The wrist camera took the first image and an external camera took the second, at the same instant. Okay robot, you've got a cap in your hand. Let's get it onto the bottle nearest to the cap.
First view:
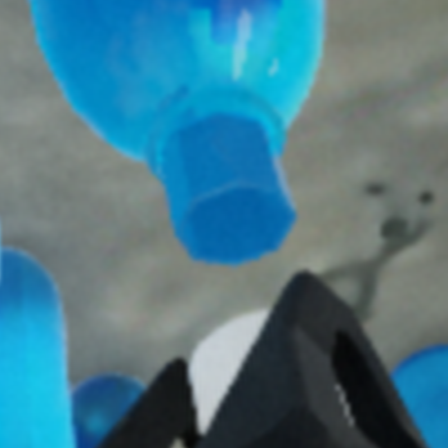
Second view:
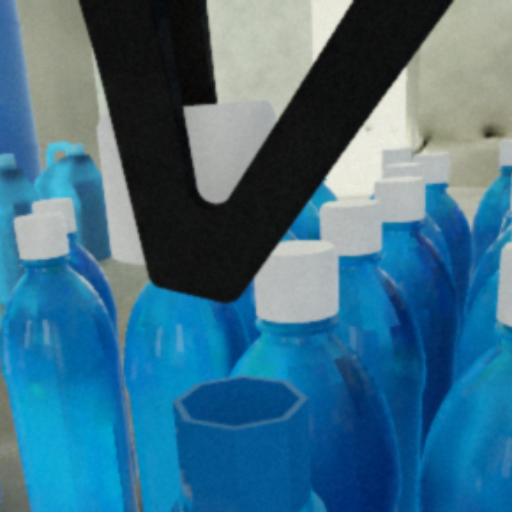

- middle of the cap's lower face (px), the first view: (268, 360)
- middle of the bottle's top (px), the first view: (236, 225)
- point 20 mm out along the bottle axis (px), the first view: (254, 300)
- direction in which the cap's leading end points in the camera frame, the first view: [-0.14, -0.79, 0.59]
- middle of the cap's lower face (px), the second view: (195, 246)
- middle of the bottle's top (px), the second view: (239, 399)
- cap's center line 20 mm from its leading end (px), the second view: (186, 132)
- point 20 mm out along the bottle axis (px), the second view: (232, 297)
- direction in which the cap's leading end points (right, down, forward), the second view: [0.08, 0.94, 0.33]
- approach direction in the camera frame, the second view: [0.09, 0.94, 0.33]
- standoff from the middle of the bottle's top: 28.6 mm
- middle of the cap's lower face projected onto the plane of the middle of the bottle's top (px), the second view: (207, 390)
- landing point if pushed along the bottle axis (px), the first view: (241, 251)

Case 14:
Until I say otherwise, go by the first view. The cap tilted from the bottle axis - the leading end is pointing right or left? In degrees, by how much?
right, 0.1 degrees

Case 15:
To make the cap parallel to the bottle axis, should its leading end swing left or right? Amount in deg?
left, 0.1 degrees

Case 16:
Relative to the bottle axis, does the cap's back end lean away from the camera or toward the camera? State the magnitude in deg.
toward, 0.7 degrees

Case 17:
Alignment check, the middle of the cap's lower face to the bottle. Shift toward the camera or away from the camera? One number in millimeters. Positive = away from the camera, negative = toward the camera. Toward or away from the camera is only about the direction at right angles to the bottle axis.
-8.3
